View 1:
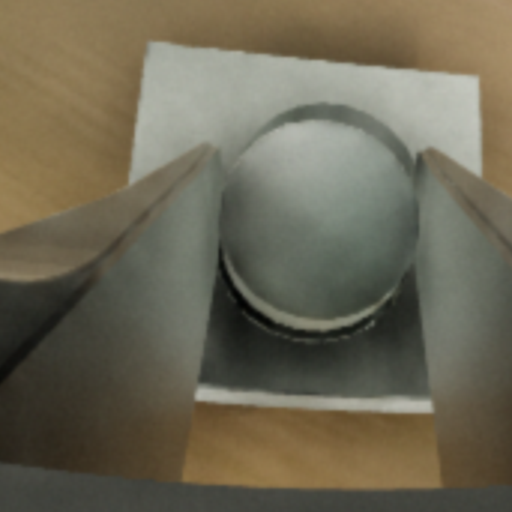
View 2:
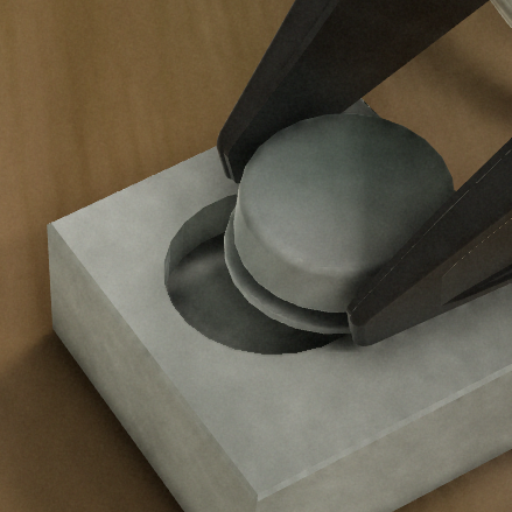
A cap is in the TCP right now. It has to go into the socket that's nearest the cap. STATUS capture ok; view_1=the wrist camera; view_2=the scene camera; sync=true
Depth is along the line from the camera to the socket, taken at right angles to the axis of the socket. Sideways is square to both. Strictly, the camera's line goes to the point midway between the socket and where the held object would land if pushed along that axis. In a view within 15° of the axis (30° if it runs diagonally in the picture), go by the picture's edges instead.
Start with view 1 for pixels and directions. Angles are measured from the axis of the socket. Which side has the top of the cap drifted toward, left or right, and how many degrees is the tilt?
Left, 4°
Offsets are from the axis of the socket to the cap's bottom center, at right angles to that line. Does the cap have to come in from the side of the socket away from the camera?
No
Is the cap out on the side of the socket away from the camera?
No
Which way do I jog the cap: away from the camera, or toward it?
away
